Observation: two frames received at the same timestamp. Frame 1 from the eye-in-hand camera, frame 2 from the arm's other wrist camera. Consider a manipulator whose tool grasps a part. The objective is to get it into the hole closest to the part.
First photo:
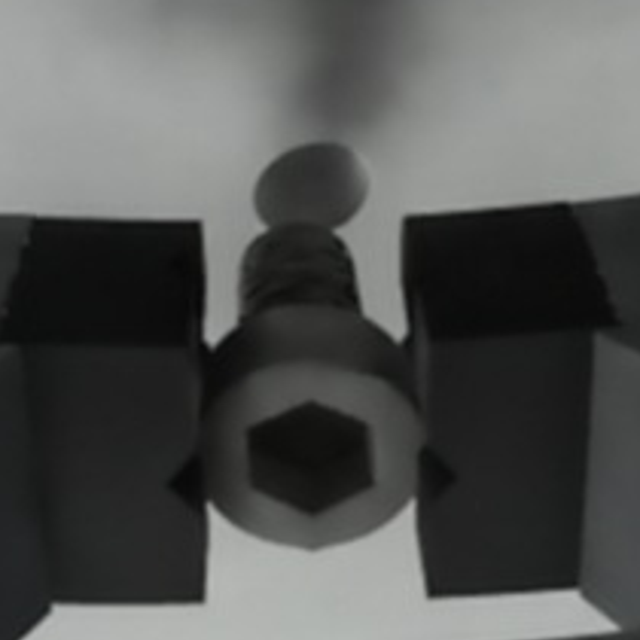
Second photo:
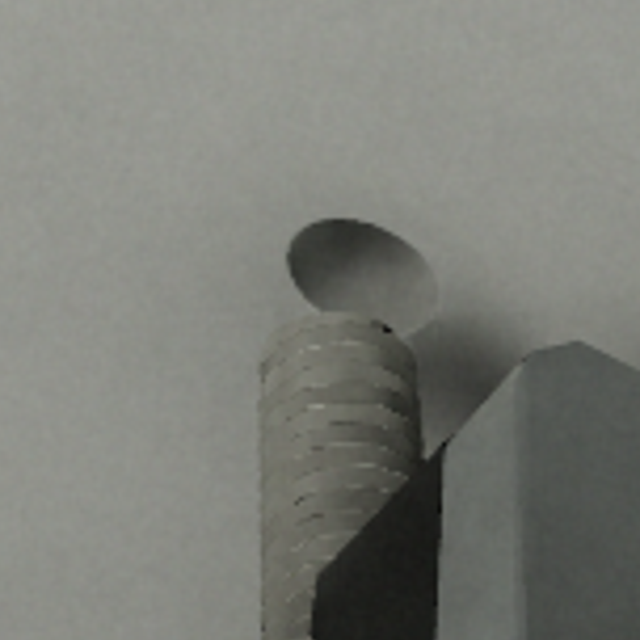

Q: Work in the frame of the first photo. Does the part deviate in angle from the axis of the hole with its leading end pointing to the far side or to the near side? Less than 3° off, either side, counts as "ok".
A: Far side
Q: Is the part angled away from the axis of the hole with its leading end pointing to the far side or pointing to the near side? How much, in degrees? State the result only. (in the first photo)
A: 20.8° to the far side
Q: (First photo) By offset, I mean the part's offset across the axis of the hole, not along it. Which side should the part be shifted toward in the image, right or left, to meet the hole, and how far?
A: Right, 3.4 mm
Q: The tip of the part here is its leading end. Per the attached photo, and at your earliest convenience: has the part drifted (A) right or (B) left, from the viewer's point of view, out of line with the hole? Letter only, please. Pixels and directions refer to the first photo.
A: B
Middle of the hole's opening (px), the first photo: [313, 191]
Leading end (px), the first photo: [296, 271]
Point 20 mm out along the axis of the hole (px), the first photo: [389, 360]
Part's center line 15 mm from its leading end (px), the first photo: [303, 358]
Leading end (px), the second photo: [336, 363]
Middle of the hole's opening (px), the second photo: [361, 280]
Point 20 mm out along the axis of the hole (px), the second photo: [232, 553]
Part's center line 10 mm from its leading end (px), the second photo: [344, 517]
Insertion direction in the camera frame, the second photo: [0.31, -0.63, 0.71]
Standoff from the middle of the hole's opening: 8.9 mm
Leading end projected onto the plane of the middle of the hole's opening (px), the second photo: [390, 249]
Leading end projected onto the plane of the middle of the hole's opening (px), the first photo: [267, 199]
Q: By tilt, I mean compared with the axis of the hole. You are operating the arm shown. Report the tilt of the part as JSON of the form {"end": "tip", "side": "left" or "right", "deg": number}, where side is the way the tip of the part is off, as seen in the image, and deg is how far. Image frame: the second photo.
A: {"end": "tip", "side": "left", "deg": 20.3}
